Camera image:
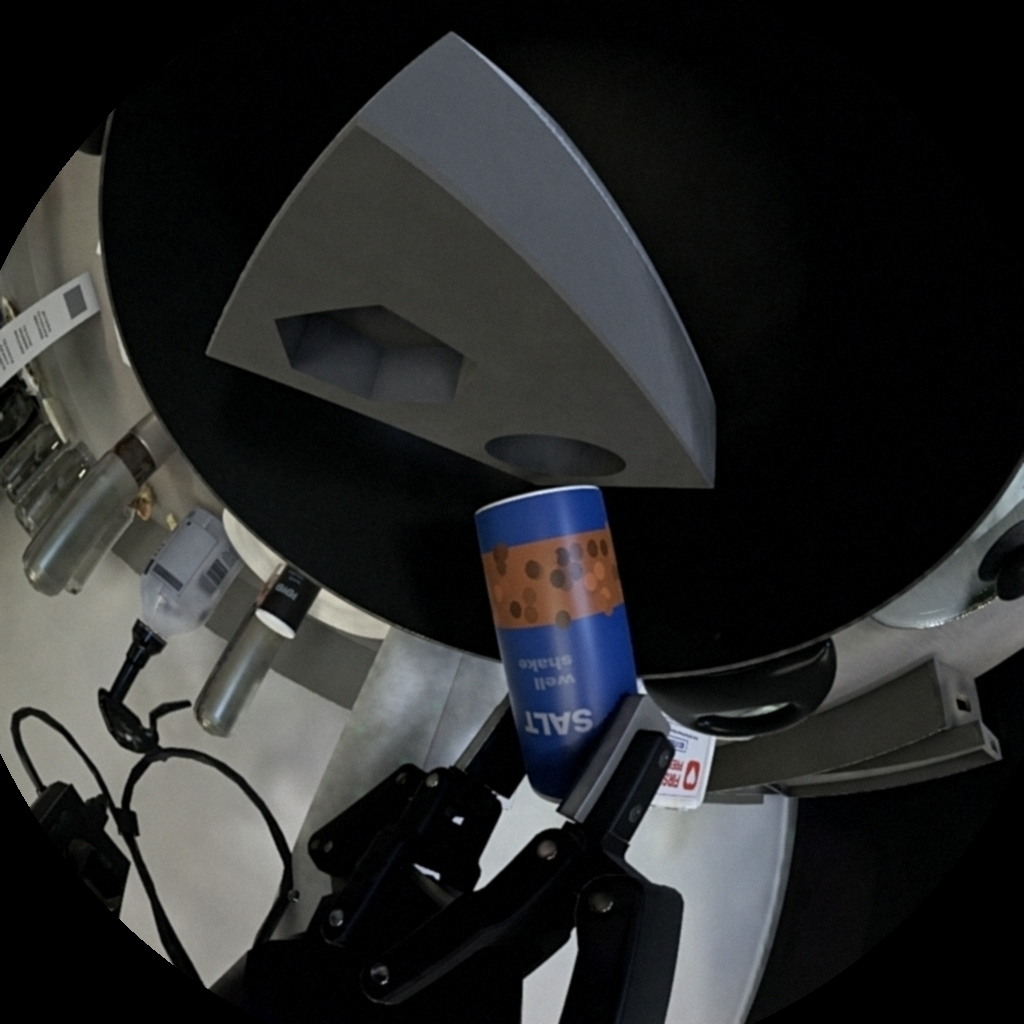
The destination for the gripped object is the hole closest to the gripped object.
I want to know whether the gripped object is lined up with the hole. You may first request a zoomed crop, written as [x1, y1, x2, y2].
[250, 300, 820, 870]
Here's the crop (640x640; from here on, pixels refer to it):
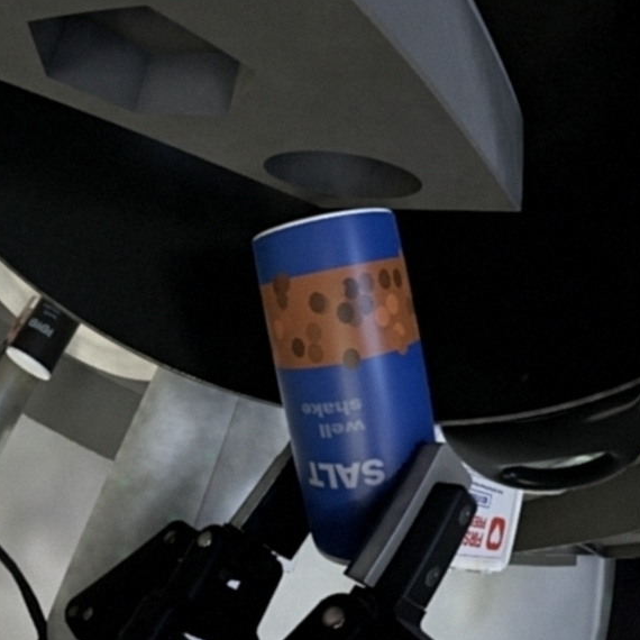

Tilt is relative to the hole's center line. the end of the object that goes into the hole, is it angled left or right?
left

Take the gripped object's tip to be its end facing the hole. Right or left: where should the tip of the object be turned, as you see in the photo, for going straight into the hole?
right

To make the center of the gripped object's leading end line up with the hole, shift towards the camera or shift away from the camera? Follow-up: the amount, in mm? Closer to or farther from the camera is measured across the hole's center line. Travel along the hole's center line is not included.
Away, 2.7 mm

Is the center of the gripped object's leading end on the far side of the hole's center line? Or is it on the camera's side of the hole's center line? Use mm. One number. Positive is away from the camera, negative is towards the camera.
-2.7

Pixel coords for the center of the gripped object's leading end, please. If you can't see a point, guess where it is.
(322, 226)

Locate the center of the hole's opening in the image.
(342, 178)

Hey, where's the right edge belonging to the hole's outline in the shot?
(420, 190)

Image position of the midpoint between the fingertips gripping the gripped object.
(378, 450)

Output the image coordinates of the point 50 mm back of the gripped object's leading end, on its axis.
(358, 410)

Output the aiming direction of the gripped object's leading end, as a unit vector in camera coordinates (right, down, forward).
[-0.19, -0.97, 0.14]

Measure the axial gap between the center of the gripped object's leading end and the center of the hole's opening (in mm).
14.7 mm

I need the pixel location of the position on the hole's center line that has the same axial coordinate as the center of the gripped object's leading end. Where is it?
(335, 230)

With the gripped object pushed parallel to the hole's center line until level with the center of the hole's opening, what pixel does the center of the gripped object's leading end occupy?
(330, 174)

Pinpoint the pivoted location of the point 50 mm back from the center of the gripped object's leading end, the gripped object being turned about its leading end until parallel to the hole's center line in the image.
(294, 411)

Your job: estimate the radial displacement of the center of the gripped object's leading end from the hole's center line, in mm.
4.3 mm
